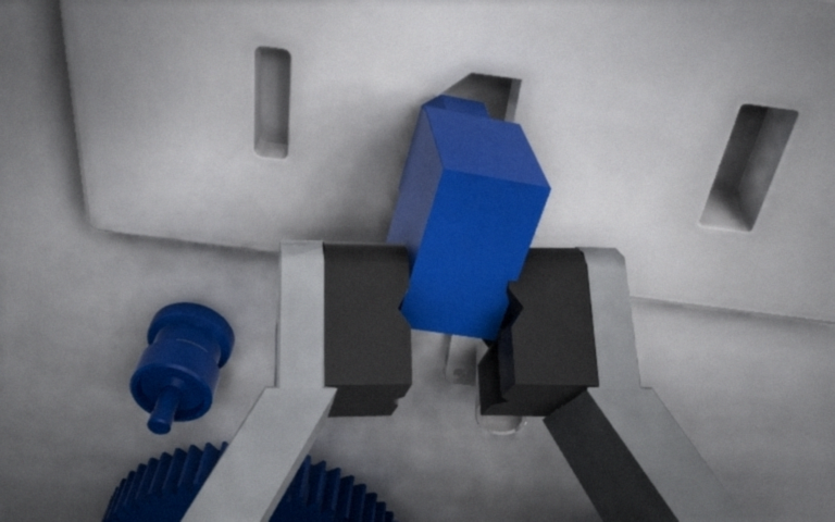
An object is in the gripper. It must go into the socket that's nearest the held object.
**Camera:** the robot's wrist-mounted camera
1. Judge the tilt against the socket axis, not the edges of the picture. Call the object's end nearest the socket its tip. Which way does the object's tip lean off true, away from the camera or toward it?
Away

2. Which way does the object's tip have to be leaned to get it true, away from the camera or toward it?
Toward

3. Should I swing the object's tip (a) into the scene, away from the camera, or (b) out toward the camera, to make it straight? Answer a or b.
b

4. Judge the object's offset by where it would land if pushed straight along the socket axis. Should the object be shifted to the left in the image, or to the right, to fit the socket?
It should be shifted to the right.

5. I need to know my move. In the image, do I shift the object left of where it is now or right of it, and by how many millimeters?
Right of it, 4.3 mm

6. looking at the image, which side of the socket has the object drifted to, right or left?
left

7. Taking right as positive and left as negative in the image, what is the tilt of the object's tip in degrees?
-10°

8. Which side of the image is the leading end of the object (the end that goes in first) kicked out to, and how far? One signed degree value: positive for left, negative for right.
10°

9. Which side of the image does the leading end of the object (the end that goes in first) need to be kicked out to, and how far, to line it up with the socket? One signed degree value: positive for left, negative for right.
-10°

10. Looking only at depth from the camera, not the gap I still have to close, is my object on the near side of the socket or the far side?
It's on the far side.

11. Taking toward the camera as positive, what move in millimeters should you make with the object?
1.5 mm

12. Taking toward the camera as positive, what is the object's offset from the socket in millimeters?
-1.5 mm
